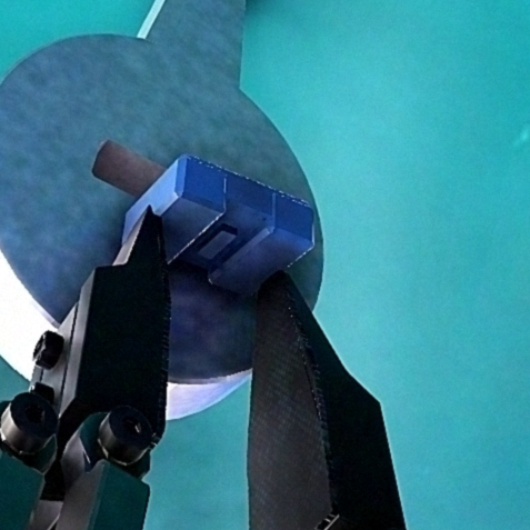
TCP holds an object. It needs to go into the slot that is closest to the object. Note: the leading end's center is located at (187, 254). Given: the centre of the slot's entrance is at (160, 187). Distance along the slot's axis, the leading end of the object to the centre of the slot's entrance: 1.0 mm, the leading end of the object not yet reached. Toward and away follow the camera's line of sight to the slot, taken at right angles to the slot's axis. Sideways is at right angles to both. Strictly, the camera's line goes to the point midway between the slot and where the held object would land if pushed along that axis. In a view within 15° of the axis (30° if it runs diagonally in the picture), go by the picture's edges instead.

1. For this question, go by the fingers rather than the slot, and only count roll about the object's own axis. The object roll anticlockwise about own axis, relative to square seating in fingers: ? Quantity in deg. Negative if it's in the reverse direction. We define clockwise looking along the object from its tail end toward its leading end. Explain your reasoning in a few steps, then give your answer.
Across its leading end, its midline runs from (121, 229) to (251, 278)
Square in the fingers, that would run from (123, 222) to (250, 286)
So it's rolled about 7° anticlockwise
Answer: +7
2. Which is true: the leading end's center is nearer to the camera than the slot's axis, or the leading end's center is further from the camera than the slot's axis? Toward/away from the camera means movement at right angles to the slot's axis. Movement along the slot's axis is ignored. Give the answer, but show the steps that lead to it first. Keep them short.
Leading end at (187, 254), slot at (160, 187)
Gap along the axis ≈ 1.0 mm
Pushed straight in, it lands at (185, 256)
Its miss has a component of 31.8 px nearer to the camera
Scale that way ≈ 3.77 px/mm
Offset = 31.8 / 3.77 = 8.4 mm
Answer: Nearer
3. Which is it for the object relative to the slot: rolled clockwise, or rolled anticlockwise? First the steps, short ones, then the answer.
Across its leading end, its midline runs from (121, 229) to (251, 278)
Matched to the slot, that would run from (123, 221) to (250, 286)
So it's rolled about 7° anticlockwise
Answer: Anticlockwise
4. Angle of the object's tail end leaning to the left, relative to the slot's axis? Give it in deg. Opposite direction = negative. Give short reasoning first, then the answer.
Leading end at (187, 254)
20 mm back along its center line: (238, 207)
If it were straight, that would be at (237, 205)
The difference has a component of 2.8 px to the right
At about 5.47 px/mm, that's 2.8 / 5.47 = 0.5 mm
Its tail end leans asin(0.5 / 20) = 1° that way, so its leading end points to the left
Answer: -1
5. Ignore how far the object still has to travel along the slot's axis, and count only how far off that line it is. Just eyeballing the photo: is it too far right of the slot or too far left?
It's too far right.
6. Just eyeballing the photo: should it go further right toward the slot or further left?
It should go further left.
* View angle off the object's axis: 40°
